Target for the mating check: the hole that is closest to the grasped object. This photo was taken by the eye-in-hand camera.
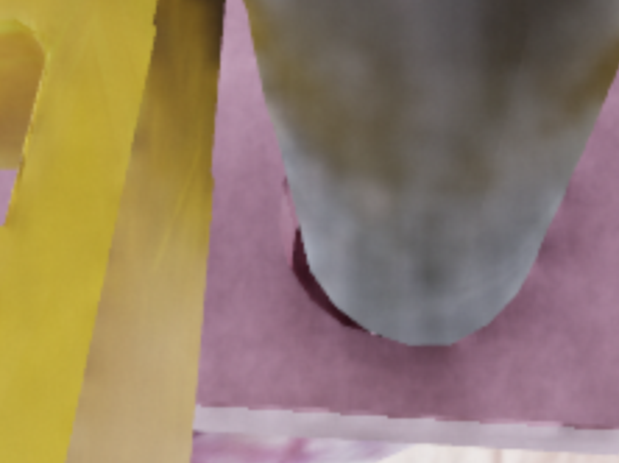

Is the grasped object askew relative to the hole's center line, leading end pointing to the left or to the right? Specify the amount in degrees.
0°
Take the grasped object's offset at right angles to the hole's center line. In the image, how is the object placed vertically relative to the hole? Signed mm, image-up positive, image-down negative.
-3.2 mm
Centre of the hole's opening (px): [397, 216]
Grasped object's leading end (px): [421, 224]
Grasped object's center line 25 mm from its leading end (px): [425, 171]
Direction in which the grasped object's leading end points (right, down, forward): [-0.02, 0.35, 0.94]
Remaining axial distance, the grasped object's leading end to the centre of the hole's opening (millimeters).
Unclear when looking along the axis: about 11 to 31 mm. A look from the side would help.
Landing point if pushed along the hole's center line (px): [418, 248]
